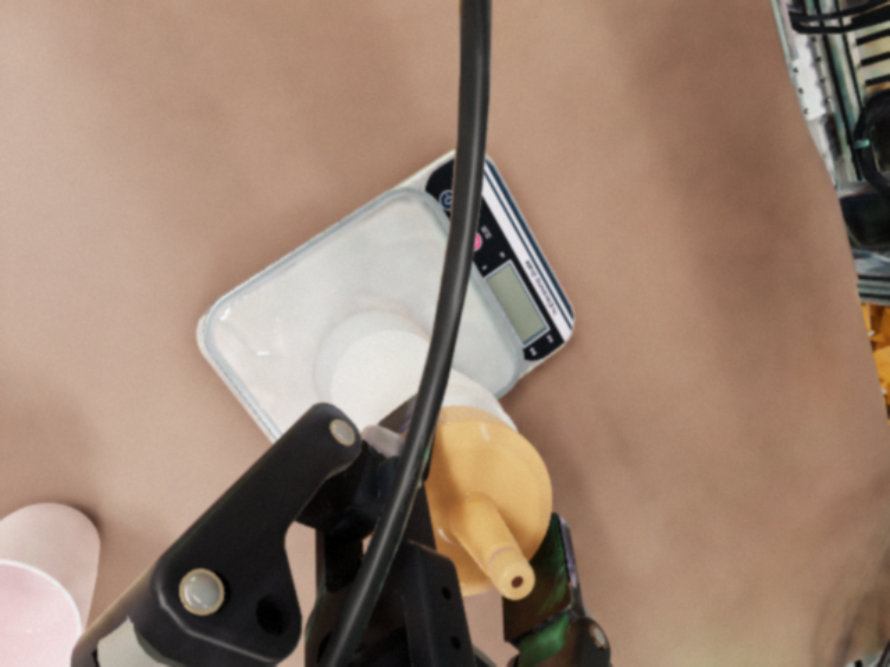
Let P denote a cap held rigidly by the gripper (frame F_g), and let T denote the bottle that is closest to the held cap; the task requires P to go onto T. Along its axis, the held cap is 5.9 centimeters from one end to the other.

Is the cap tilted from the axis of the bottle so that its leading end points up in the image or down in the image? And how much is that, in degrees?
2.8° down
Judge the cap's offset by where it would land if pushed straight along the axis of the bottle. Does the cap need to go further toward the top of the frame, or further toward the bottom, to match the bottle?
Further toward the top
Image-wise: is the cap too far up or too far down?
Too far down
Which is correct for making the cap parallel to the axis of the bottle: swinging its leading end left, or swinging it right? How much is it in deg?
3.5° left
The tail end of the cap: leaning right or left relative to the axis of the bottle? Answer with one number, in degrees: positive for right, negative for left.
-3.5
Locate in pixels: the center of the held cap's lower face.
x=452, y=488
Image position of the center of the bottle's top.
x=445, y=451
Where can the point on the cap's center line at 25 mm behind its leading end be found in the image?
x=474, y=520
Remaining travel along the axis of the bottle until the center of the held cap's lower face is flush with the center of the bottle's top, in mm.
22.4 mm
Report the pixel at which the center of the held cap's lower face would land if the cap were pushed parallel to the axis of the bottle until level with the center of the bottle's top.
x=432, y=462
